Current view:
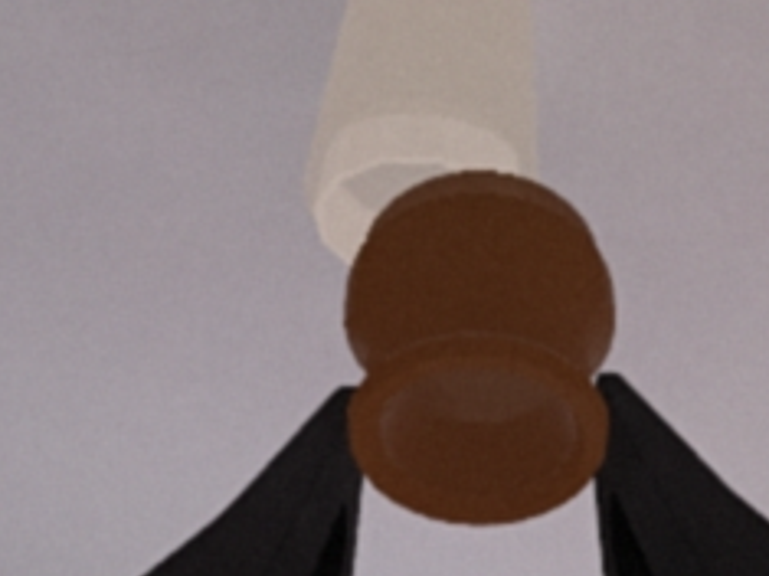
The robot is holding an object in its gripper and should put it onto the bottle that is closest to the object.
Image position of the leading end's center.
[479, 271]

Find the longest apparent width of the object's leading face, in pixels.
238 px

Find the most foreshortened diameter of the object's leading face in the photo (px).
187 px

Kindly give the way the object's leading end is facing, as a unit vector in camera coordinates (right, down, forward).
[0.03, -0.49, 0.87]

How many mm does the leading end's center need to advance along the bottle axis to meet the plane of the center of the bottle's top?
8 mm

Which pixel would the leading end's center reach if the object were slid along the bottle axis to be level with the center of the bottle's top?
[480, 234]

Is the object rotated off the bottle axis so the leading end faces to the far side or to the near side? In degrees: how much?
Far side, 15°

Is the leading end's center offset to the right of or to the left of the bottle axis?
Right

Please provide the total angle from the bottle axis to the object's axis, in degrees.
15°
